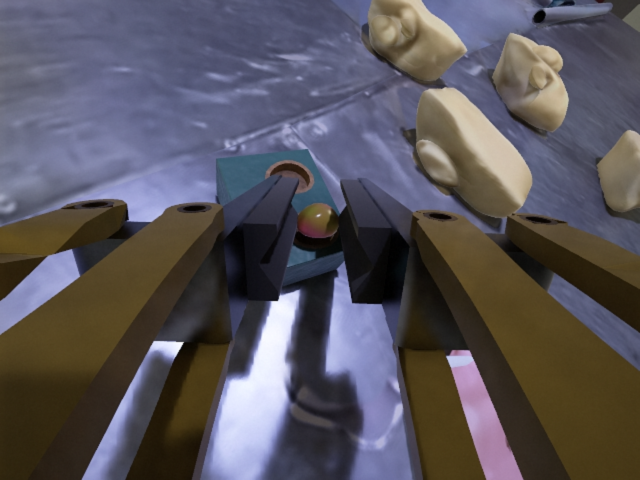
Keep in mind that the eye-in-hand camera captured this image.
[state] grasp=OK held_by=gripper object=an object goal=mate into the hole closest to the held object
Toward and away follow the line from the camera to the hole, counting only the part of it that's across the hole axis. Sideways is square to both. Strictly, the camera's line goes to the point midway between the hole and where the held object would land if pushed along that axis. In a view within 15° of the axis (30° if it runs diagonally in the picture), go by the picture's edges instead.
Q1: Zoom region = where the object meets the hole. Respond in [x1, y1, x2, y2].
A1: [260, 180, 360, 280]
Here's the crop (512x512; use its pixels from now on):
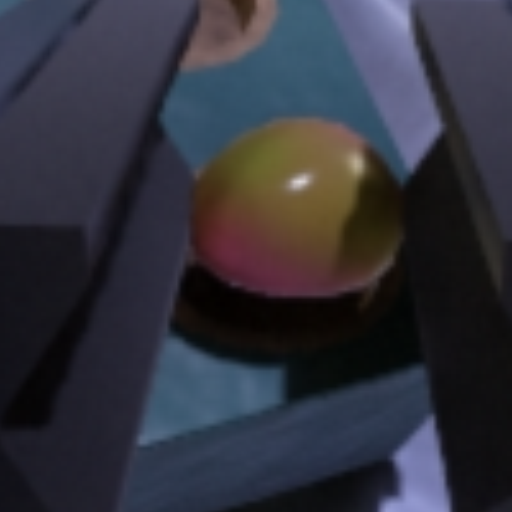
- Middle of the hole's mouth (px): [274, 254]
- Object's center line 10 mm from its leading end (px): [320, 168]
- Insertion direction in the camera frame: [-0.29, 0.45, 0.84]
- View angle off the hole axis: 34°
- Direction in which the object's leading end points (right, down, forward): [-0.28, 0.46, 0.84]
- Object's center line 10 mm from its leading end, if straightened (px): [322, 169]
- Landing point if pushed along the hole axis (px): [262, 275]
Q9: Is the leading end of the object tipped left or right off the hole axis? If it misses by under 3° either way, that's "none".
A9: none
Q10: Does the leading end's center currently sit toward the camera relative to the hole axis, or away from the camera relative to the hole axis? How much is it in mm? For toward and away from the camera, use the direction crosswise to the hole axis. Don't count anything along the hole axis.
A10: 2.8 mm toward
